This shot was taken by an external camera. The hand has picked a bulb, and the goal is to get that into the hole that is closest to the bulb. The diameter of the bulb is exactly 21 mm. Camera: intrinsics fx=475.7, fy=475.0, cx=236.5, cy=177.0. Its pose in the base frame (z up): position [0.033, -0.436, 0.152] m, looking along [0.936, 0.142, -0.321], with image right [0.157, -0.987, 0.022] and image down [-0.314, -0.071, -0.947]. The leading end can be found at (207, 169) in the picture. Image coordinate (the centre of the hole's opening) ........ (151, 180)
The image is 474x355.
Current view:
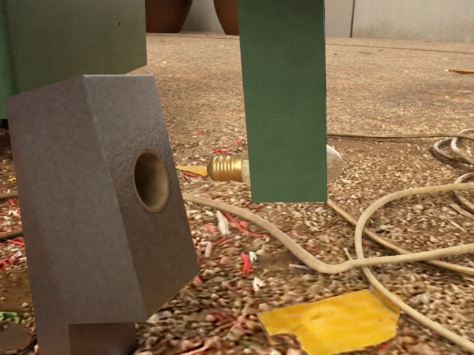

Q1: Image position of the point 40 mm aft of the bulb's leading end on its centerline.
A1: (320, 164)

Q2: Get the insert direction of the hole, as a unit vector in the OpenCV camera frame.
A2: [-0.91, 0.15, 0.39]

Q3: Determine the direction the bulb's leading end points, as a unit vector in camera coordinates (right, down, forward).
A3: [-0.98, 0.04, 0.22]

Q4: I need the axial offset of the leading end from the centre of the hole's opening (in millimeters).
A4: 24 mm

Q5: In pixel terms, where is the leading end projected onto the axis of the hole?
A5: (207, 170)

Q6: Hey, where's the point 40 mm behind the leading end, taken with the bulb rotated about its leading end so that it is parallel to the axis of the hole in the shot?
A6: (315, 151)

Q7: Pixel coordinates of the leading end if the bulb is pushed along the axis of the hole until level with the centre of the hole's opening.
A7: (151, 179)

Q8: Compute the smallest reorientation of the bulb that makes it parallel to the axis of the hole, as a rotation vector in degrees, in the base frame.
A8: [-9, -1, -8]

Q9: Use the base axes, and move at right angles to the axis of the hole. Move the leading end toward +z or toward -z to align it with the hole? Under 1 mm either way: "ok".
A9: ok

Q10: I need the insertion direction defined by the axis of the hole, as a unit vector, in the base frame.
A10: [0.18, 0.94, -0.29]

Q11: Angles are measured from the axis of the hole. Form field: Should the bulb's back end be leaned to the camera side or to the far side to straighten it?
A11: The back end should be leaned 10° to the camera side.

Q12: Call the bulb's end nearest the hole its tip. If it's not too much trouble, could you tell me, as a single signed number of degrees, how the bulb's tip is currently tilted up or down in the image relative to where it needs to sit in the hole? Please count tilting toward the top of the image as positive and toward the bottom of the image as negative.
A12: +7°

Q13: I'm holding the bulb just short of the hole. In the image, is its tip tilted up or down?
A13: Up

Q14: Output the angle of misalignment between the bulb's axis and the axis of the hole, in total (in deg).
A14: 12°
